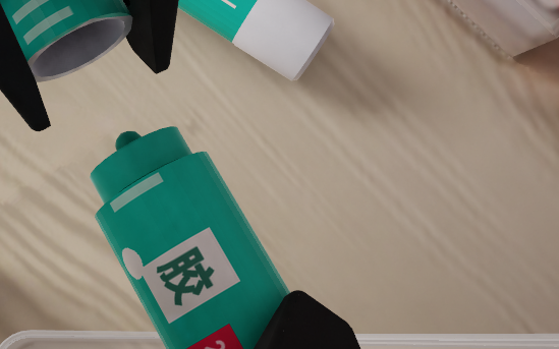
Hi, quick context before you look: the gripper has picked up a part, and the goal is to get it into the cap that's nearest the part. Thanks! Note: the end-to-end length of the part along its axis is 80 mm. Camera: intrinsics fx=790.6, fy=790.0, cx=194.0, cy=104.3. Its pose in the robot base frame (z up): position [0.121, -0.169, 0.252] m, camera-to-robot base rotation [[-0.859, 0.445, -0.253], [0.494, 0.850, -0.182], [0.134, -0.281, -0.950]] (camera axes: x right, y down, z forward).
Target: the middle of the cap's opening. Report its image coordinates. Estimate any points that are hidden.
(79, 48)
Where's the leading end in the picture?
(122, 132)
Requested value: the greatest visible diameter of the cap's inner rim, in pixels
104
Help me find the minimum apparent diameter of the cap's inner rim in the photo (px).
34
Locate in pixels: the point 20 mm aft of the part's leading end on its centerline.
(172, 220)
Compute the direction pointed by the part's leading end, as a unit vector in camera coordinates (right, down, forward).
[-0.50, -0.83, 0.23]
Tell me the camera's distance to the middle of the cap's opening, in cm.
16.3 cm
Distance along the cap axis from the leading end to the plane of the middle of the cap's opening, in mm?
19.8 mm
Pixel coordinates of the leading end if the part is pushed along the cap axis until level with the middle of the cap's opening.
(75, 49)
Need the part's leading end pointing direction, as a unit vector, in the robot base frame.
[0.00, -1.00, -0.05]
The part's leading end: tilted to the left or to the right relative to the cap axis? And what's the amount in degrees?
0 degrees
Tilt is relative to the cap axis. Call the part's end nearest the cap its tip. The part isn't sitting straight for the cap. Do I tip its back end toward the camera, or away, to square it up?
Away
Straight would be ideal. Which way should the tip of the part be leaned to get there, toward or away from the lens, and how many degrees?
Toward the lens, 2°
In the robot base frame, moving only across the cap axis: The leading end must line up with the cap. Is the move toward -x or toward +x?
-x
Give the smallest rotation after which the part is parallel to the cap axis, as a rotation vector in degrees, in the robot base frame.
[-2, 0, 0]
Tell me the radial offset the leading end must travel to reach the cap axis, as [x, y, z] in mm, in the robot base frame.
[-0.7, 0.0, -0.3]
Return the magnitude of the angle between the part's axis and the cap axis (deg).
2
